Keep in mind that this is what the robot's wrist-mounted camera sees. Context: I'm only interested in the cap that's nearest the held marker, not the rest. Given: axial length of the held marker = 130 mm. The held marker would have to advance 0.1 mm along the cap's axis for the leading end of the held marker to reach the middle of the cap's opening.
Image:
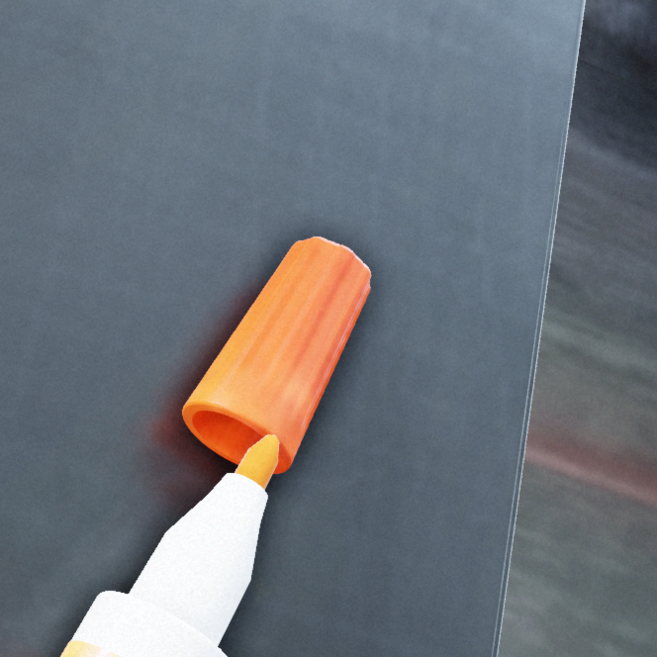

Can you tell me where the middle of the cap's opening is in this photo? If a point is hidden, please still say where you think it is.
[234, 439]
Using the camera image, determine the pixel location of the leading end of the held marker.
[274, 435]
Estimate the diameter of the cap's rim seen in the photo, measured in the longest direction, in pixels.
97 px
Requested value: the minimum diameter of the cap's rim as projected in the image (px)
36 px
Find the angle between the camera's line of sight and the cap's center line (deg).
68.2°
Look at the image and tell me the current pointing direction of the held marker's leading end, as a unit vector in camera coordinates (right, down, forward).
[0.47, -0.76, 0.45]
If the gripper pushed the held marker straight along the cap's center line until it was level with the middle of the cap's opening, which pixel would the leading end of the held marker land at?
[275, 434]
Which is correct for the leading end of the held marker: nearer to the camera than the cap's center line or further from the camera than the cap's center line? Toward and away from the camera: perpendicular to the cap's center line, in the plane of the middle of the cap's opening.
Nearer
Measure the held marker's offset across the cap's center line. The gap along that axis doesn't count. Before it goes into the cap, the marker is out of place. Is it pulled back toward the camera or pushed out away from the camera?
Pulled back
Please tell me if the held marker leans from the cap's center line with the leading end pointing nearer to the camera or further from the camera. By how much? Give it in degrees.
Further, 0.8°
